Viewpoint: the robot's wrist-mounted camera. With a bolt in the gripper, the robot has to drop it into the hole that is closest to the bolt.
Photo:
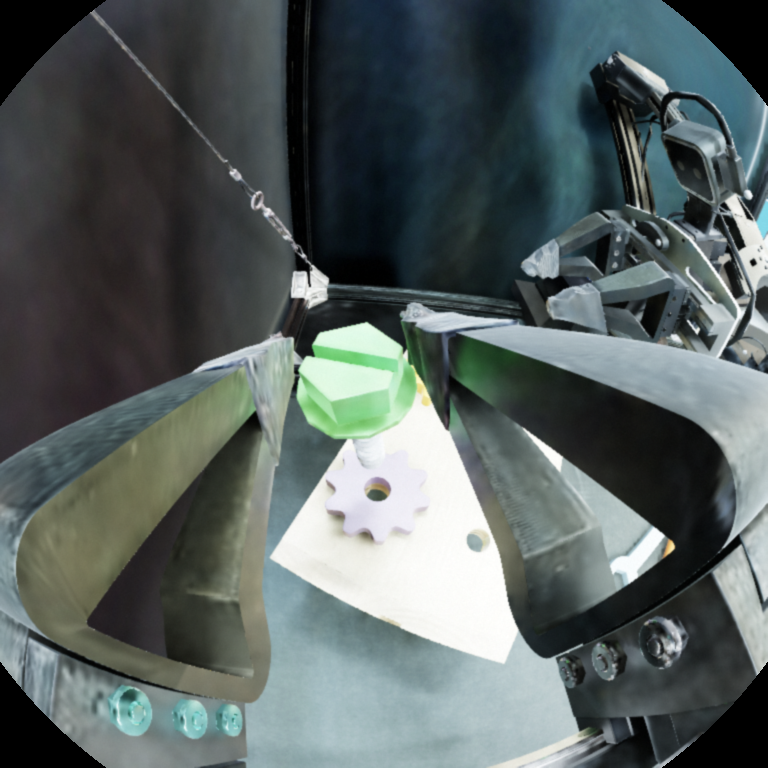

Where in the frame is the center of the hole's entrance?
(377, 488)
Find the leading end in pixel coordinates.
(371, 457)
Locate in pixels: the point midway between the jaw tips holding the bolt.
(347, 332)
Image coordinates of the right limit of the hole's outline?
(390, 490)
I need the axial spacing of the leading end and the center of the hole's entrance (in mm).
35.3
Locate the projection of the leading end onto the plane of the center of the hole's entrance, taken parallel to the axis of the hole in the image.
(369, 489)
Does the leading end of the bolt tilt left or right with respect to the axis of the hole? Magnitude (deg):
7° right
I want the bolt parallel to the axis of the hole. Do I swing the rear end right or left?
right
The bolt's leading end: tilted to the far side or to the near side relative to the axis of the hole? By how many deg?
4° to the far side
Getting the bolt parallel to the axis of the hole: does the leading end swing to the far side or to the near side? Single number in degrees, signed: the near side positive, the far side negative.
4
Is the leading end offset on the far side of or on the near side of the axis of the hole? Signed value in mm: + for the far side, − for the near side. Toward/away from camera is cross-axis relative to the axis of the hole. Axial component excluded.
-0.6
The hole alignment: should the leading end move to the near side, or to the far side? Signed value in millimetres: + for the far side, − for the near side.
0.6
